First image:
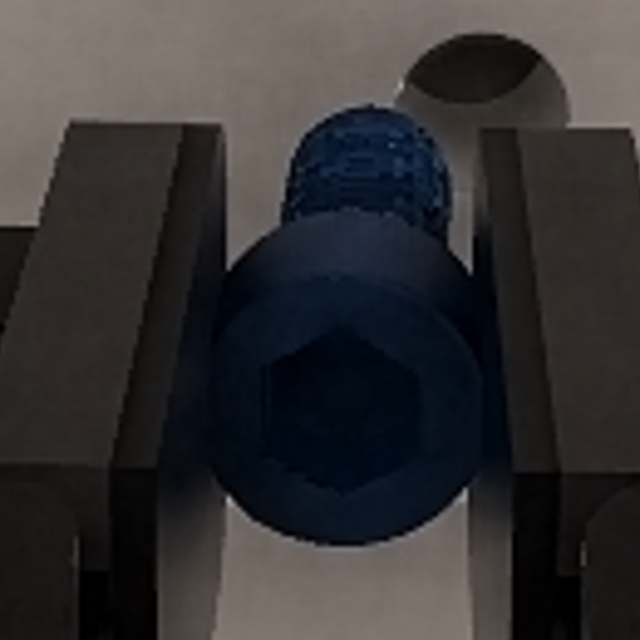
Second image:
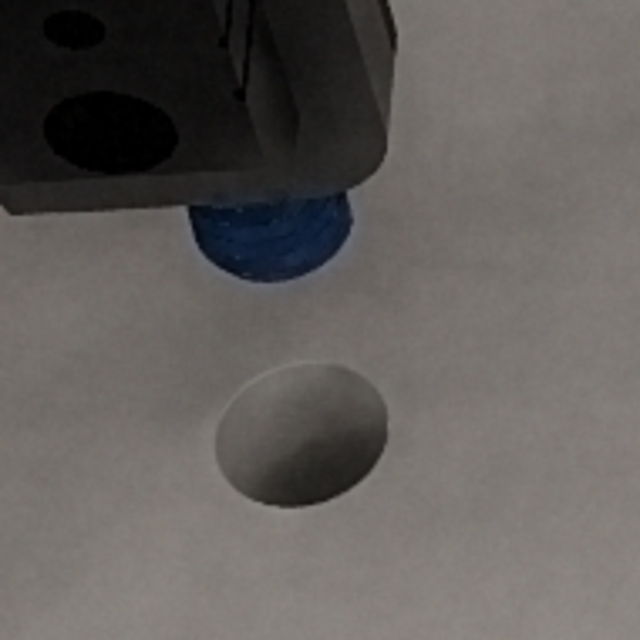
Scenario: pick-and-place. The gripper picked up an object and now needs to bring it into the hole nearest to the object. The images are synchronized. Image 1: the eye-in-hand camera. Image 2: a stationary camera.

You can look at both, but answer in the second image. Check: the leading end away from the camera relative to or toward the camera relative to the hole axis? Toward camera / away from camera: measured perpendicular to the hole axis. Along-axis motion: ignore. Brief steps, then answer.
The second image: leading end at (273,225), hole at (300,432)
The first image: leading end at (369,183), hole at (481,116)
Let g be the gap along the axis, d the offset away from the second image's camera, and s the offset to the right in the second image
s ≈ 2.0 mm
In the second image it looks 10.5 mm out along the axis: 0.6 g + 0.8 d = 10.5
In the first image it looks -6.0 mm across the axis (right is positive): -0.99 d - 0.16 s = -6.0
Solving: g = 9.9 mm, d = 5.7 mm
Answer: away
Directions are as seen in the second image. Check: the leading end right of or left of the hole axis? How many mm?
2.0 mm right
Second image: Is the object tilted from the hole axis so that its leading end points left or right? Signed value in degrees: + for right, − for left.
-2
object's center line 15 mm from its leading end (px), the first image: (355,297)
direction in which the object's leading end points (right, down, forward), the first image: [0.03, -0.29, 0.96]
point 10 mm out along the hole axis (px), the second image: (263,320)
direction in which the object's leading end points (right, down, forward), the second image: [0.14, 0.58, 0.80]
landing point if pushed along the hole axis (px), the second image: (309,336)
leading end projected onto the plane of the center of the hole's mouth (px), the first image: (365,116)
